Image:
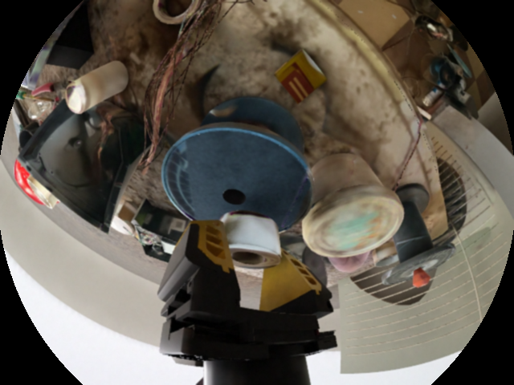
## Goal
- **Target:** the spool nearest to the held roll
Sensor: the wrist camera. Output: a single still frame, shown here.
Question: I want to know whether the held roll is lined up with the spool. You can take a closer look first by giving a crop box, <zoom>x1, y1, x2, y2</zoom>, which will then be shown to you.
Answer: <zoom>90, 40, 410, 360</zoom>
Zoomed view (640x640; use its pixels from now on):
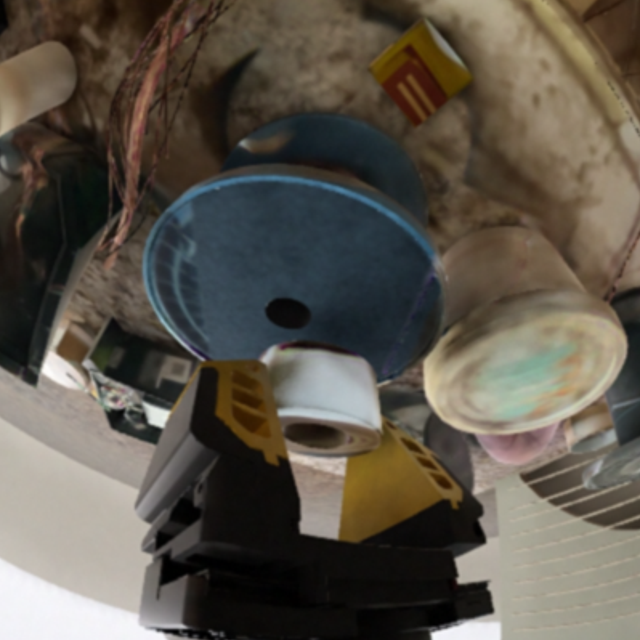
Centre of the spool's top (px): (289, 314)
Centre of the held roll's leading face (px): (316, 375)
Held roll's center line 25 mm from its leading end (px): (308, 427)
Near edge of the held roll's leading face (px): (325, 341)
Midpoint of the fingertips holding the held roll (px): (312, 398)
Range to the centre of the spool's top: 15.0 cm
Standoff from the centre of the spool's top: 15 mm
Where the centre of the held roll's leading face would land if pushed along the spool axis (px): (320, 349)
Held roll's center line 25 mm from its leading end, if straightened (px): (308, 427)
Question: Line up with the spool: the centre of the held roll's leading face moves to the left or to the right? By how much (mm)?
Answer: Left, 16 mm
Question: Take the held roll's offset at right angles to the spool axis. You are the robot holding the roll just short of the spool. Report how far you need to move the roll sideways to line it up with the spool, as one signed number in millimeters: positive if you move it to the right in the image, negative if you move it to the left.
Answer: -16 mm
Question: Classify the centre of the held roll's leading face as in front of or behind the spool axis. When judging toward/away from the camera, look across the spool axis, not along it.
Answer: Behind
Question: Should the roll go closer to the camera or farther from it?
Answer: Closer
